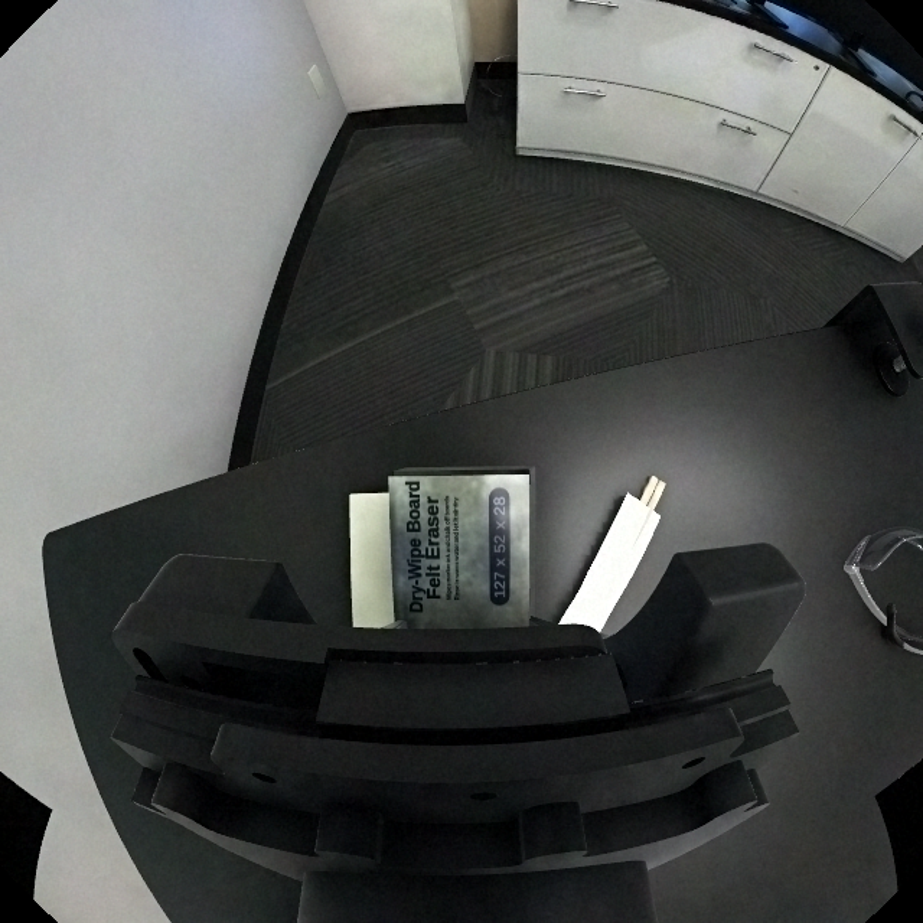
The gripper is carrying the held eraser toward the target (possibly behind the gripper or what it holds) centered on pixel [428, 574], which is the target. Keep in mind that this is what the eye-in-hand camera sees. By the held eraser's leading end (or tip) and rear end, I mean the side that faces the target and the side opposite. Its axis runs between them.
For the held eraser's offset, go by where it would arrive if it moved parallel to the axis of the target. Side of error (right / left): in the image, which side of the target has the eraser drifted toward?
Right
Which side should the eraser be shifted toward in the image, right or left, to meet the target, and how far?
Left, 21.9 mm
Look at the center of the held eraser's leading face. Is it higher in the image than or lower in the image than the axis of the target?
lower
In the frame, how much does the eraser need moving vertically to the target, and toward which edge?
16.6 mm, toward the top edge
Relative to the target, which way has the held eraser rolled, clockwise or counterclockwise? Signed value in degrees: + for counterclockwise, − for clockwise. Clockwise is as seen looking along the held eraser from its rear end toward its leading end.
-1.7
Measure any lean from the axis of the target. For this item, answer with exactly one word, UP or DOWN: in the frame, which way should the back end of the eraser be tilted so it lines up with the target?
UP
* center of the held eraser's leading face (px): (472, 615)
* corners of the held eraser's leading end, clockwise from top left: (405, 467), (535, 465), (529, 732), (417, 733)
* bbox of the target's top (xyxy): [349, 486, 514, 655]
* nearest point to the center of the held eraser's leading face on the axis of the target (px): (422, 576)
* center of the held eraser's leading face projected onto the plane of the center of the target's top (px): (474, 610)
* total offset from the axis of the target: 27.5 mm
